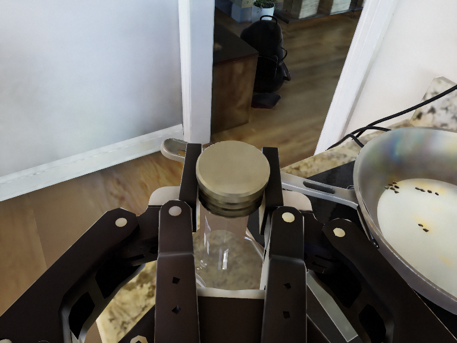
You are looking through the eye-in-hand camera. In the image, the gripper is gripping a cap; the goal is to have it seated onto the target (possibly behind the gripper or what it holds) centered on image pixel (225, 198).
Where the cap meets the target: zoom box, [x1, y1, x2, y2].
[170, 160, 280, 270]
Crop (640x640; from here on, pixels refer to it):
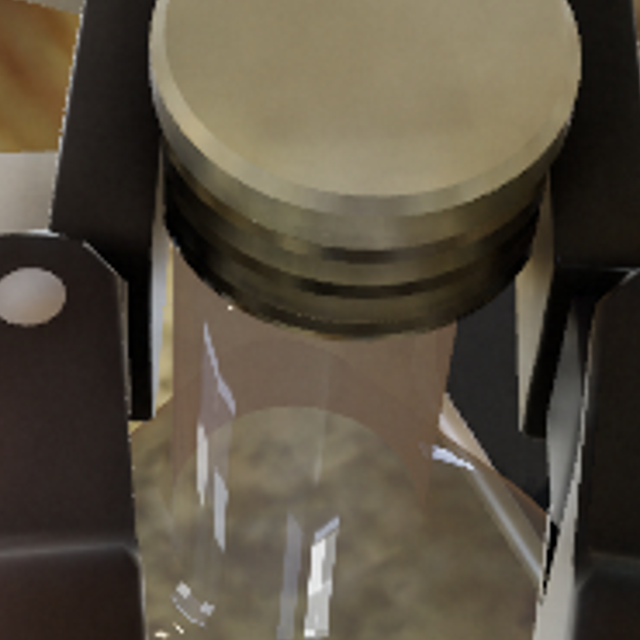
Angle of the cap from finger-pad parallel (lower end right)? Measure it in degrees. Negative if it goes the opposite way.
0
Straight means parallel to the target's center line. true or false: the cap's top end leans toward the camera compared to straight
true
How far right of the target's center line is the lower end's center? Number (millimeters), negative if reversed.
2.0
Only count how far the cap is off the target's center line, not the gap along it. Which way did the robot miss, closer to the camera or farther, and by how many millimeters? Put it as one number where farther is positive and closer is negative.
-3.8 mm
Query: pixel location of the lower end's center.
(352, 172)
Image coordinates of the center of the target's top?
(322, 226)
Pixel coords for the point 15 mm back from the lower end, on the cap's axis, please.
(365, 47)
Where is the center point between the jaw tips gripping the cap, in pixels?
(357, 1)
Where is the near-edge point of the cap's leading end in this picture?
(337, 342)
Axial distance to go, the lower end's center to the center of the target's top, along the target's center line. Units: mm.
11.4 mm
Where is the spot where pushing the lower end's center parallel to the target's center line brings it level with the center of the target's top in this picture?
(343, 264)
